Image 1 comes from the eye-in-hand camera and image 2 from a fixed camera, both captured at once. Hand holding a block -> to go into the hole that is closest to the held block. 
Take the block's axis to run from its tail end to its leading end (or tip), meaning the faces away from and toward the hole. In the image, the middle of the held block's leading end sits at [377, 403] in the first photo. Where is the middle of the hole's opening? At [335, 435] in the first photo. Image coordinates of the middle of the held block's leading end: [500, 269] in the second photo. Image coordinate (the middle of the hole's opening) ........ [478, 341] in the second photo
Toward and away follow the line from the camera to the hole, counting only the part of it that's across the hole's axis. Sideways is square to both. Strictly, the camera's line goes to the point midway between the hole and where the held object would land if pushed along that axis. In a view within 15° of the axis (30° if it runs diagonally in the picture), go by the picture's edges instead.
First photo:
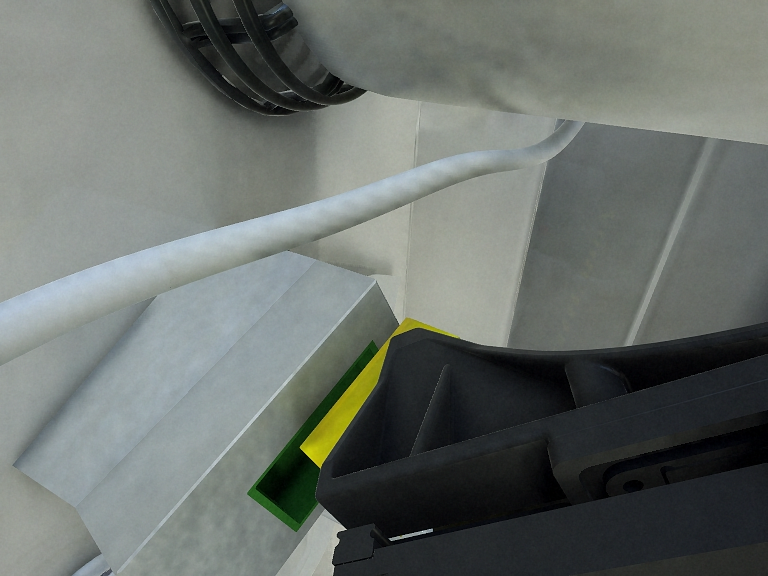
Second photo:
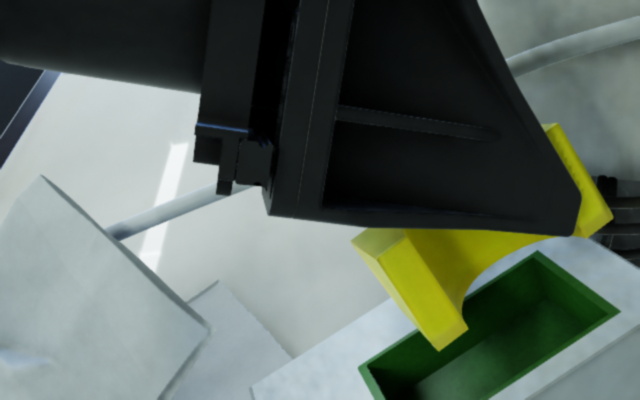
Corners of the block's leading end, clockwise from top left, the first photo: [405, 317], [444, 366], [348, 492], [297, 447]
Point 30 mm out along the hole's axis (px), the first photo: [391, 472]
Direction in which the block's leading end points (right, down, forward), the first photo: [-0.56, -0.11, 0.82]
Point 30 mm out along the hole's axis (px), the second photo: [443, 270]
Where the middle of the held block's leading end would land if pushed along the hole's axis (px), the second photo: [511, 297]
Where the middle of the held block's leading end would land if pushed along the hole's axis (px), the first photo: [355, 390]

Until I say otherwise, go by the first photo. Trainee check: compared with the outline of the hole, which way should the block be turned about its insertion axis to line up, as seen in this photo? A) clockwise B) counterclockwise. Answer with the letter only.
A

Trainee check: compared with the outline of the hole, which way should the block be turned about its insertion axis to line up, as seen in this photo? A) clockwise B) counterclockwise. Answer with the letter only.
A

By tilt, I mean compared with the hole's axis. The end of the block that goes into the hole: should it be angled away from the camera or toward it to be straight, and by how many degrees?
Toward the camera, 15°

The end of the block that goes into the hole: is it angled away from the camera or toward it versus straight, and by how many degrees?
Away from the camera, 15°

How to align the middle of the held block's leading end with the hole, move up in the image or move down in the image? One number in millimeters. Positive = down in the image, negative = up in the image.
18.3

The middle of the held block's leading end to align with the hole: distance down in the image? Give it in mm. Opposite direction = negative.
18.3
